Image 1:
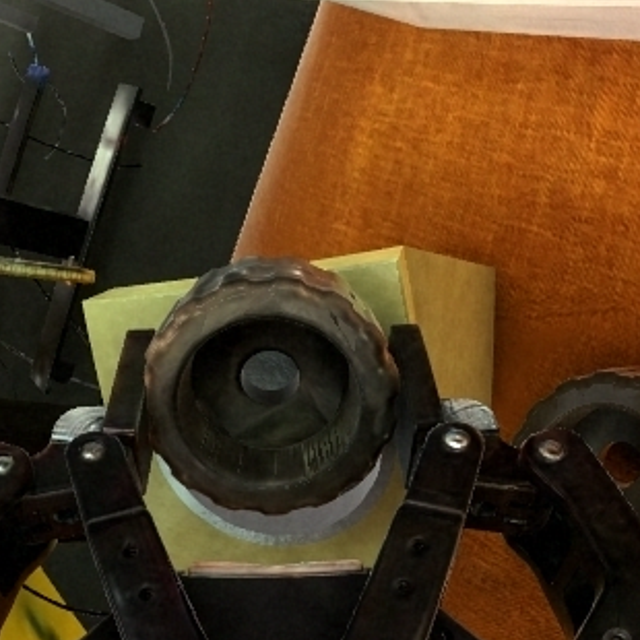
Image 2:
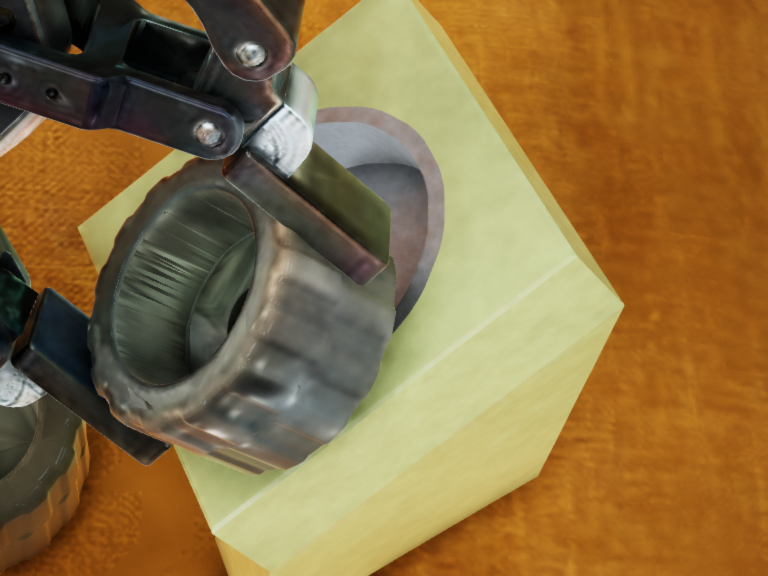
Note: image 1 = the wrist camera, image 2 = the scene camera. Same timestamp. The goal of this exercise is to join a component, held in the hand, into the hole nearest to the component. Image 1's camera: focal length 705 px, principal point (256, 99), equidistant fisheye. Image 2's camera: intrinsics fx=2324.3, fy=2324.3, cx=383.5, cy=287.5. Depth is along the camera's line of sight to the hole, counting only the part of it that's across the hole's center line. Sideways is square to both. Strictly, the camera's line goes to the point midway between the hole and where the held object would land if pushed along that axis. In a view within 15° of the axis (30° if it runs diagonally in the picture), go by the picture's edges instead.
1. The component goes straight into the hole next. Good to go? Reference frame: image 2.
Not yet. Swing the component's rear end 11 degrees up in the image and 6 degrees towards the camera, pivoting on its leading end. Move the component 15 mm up in the image and 22 mm away from the camera. Then push it straight in.
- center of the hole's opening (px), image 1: (268, 441)
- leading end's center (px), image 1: (270, 364)
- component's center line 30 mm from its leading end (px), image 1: (268, 405)
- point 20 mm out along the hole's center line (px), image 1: (249, 471)
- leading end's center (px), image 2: (290, 335)
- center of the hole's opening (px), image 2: (298, 251)
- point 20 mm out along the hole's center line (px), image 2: (247, 207)
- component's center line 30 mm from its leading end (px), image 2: (183, 286)
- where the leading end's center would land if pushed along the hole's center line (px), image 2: (312, 353)
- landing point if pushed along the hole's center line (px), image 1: (278, 355)
